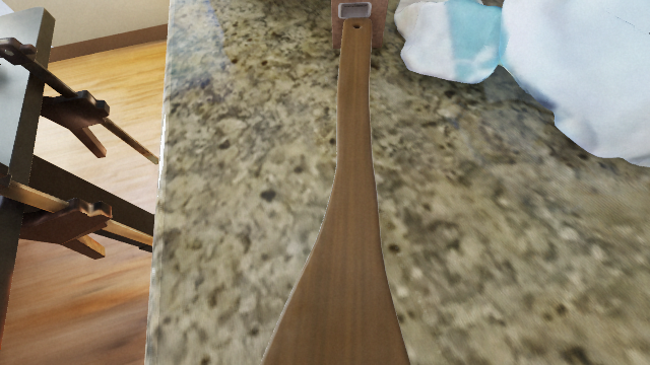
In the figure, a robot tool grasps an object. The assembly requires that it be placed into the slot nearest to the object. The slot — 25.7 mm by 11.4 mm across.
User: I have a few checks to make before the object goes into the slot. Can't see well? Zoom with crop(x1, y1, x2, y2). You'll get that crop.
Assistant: crop(300, 0, 430, 130)
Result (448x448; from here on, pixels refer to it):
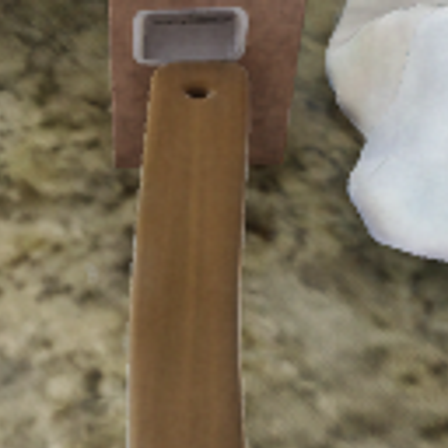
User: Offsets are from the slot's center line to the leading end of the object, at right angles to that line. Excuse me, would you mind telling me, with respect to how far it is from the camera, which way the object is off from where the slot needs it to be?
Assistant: Too far from the camera
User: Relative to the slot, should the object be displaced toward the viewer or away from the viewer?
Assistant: Toward the viewer
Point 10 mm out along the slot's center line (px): x=188, y=59
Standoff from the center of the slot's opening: 6.0 mm
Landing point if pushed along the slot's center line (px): x=199, y=65
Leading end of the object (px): x=199, y=78
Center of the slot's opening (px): x=189, y=37
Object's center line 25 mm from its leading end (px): x=198, y=125
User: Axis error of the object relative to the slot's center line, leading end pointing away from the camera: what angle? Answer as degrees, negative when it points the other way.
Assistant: 6
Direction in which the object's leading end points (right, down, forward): [0.09, -0.83, 0.55]
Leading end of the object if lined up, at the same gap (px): x=188, y=50
